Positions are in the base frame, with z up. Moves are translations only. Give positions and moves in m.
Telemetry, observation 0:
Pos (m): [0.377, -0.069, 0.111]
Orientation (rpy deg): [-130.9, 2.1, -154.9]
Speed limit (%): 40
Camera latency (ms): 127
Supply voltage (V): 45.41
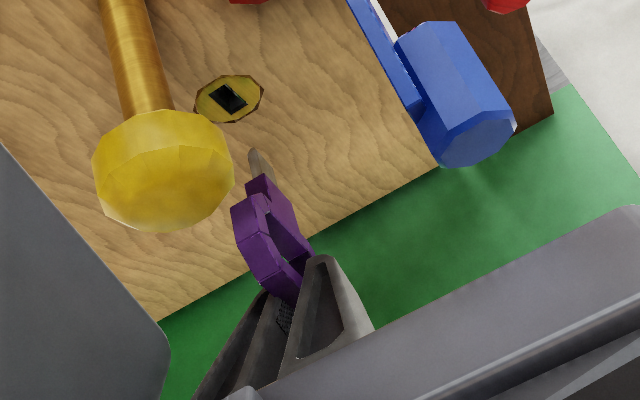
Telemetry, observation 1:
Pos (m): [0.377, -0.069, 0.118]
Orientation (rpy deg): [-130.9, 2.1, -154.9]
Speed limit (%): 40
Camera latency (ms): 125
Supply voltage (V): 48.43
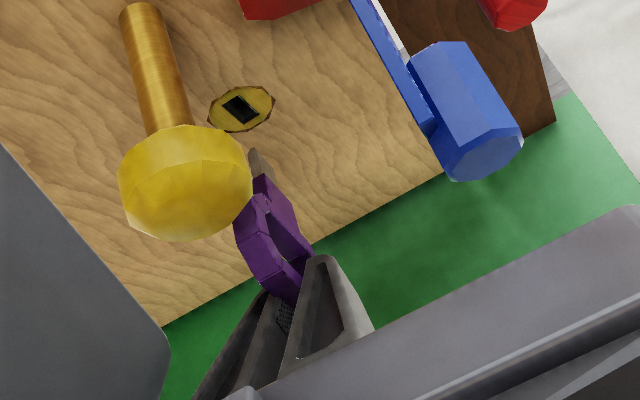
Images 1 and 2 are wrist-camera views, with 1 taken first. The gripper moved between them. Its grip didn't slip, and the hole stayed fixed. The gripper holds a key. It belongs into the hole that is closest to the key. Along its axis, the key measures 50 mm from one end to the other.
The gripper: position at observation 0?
[0.377, -0.069, 0.111]

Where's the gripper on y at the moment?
-0.069
